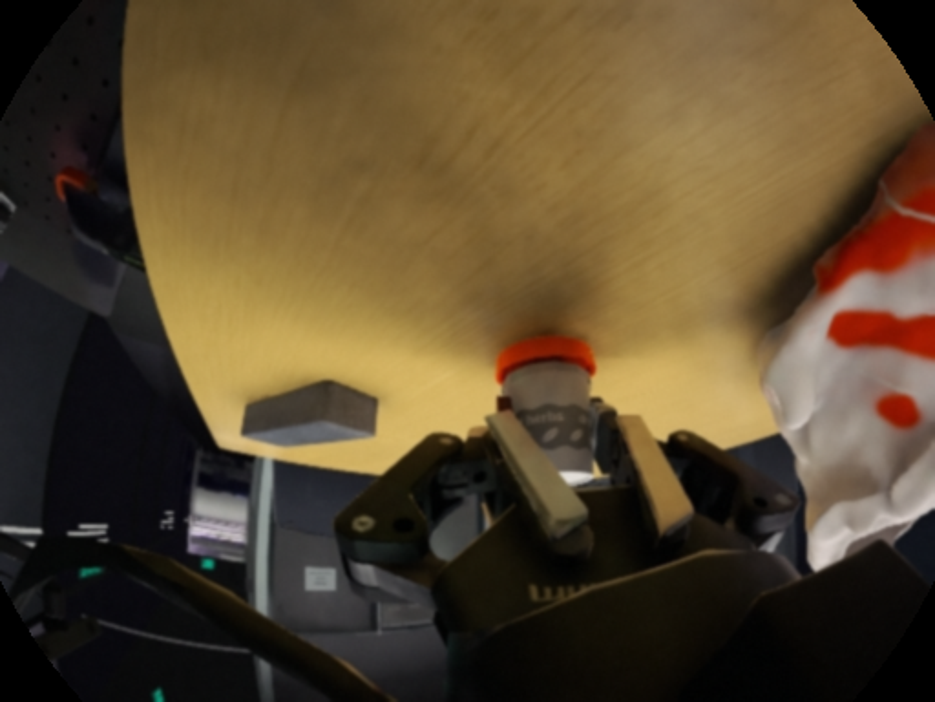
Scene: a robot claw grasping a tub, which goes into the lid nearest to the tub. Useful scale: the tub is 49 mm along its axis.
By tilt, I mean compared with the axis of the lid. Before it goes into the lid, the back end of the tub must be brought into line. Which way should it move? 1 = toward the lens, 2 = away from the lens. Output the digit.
2
